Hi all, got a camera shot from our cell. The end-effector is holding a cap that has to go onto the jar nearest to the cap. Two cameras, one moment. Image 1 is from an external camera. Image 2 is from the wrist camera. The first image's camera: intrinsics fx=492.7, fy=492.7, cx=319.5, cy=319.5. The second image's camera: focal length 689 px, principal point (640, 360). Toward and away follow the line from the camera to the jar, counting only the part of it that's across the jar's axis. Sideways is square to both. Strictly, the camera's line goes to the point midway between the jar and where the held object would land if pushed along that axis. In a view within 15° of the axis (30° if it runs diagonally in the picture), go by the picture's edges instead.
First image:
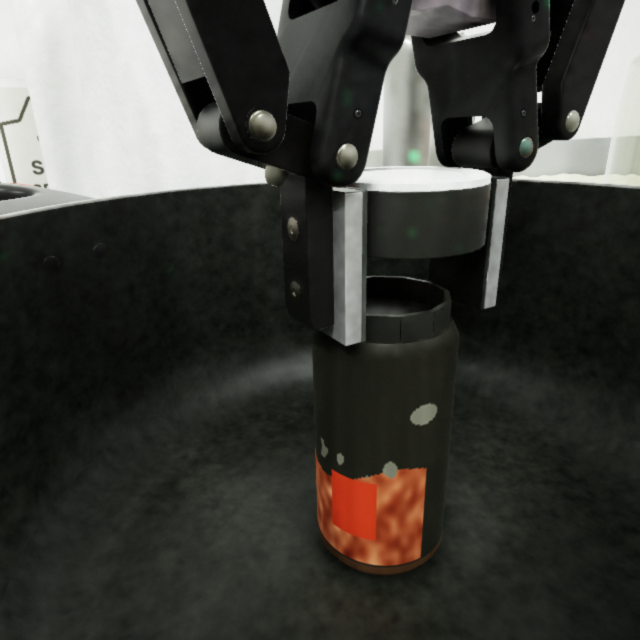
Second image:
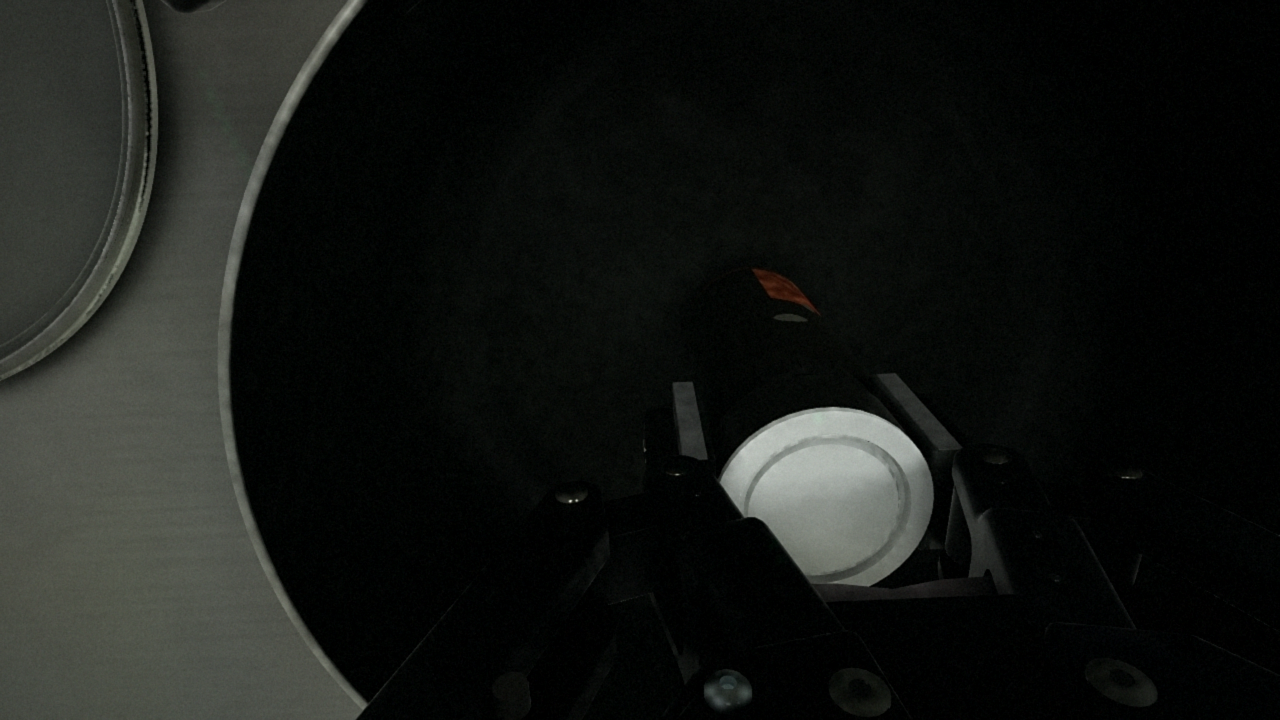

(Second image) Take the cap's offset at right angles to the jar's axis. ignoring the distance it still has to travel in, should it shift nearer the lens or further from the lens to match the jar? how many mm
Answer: further from the lens, 3.3 mm
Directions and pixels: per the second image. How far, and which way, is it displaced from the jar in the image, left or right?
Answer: 2.9 mm left
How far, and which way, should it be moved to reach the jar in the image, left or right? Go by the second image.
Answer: 2.9 mm right
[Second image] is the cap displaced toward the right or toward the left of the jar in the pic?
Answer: toward the left
